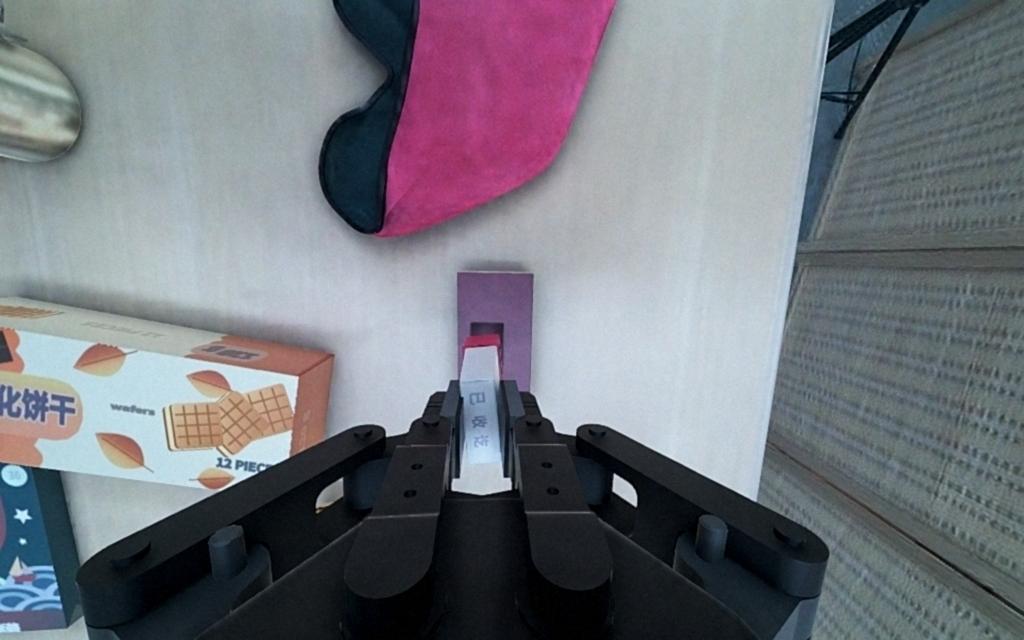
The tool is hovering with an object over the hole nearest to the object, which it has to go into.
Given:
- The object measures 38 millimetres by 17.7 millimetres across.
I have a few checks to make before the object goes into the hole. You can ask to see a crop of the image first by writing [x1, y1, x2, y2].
[360, 250, 560, 450]
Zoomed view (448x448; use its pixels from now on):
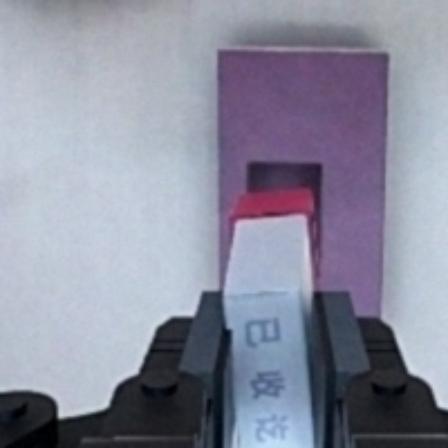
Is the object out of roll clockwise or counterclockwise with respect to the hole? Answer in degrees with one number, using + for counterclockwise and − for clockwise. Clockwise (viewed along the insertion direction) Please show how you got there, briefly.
Across its leading end, its midline runs from (244,271) to (318,265)
Matched to the hole, that would run from (244,268) to (318,268)
So it's rolled about 6° counterclockwise
Answer: +6
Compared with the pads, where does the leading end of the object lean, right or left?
Right
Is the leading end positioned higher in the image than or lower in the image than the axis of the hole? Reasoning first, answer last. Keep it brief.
Leading end at (281,268), hole at (283,231)
Gap along the axis ≈ 61.4 mm
Pushed straight in, it lands at (284,209)
Its miss has a component of 22.2 px up in the image
Scale that way ≈ 3.11 px/mm
Offset = 22.2 / 3.11 = 7.1 mm
Answer: Higher
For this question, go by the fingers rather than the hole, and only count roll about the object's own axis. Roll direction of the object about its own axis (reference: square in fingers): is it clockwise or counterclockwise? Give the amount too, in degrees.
6 degrees counterclockwise
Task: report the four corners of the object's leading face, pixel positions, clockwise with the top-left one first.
(236,194), (311,188), (324,340), (251,347)
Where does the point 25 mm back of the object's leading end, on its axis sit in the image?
(278,304)
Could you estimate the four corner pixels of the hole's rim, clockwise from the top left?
(246,161), (322,162), (320,298), (245,298)
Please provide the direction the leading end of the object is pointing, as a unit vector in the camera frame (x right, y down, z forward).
[-0.04, -0.17, 0.99]
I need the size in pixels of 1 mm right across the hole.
3.2
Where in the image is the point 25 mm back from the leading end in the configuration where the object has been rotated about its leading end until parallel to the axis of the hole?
(279,304)
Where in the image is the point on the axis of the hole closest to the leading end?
(281,297)
